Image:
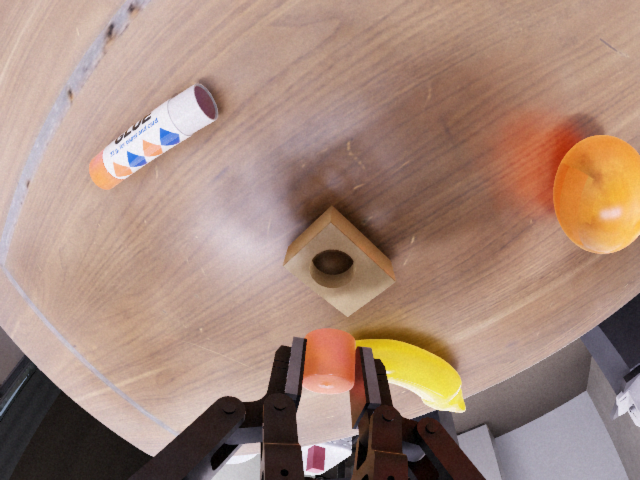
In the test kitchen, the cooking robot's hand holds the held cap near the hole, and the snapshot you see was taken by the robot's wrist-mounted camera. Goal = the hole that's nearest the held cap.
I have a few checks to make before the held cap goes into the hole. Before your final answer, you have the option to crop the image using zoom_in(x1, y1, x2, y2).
zoom_in(230, 220, 420, 410)
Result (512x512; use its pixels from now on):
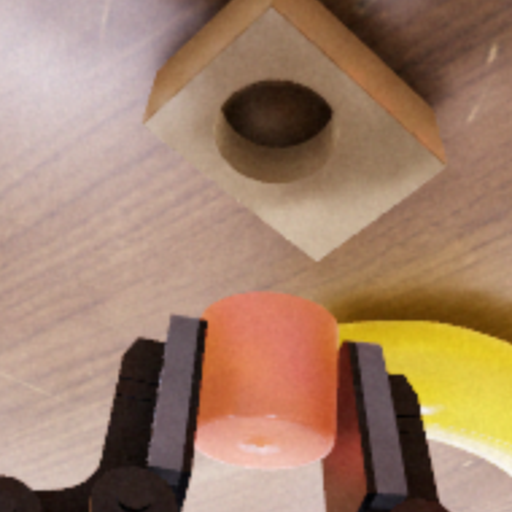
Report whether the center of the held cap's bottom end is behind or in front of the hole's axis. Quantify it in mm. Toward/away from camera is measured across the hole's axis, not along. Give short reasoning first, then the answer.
Leading end at (268, 329), hole at (276, 133)
Gap along the axis ≈ 44.2 mm
Pushed straight in, it lands at (275, 193)
Its miss has a component of 59.8 px away from the viewer
Scale that way ≈ 3.52 px/mm
Offset = 59.8 / 3.52 = 17.0 mm
Final answer: behind, 17.0 mm
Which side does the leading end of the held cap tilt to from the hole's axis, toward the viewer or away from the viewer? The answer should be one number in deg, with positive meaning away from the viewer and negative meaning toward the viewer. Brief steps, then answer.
If it were straight, the held cap would be seen about 47° from end-on
It's seen about 59° from end-on
Its rear end leans 59 - 47 = 12° away from the viewer, so its leading end points toward the viewer
Final answer: -12
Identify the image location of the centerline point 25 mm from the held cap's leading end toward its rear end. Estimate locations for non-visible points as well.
(259, 446)
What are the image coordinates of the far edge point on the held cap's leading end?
(267, 362)
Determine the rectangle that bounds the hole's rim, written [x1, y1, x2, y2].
[214, 79, 338, 183]
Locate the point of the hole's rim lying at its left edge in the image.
(214, 131)
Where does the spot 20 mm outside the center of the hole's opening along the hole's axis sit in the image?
(273, 186)
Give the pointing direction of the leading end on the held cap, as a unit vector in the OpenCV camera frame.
[0.08, -0.64, 0.76]
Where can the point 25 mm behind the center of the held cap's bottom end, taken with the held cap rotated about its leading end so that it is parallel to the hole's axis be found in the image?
(263, 431)
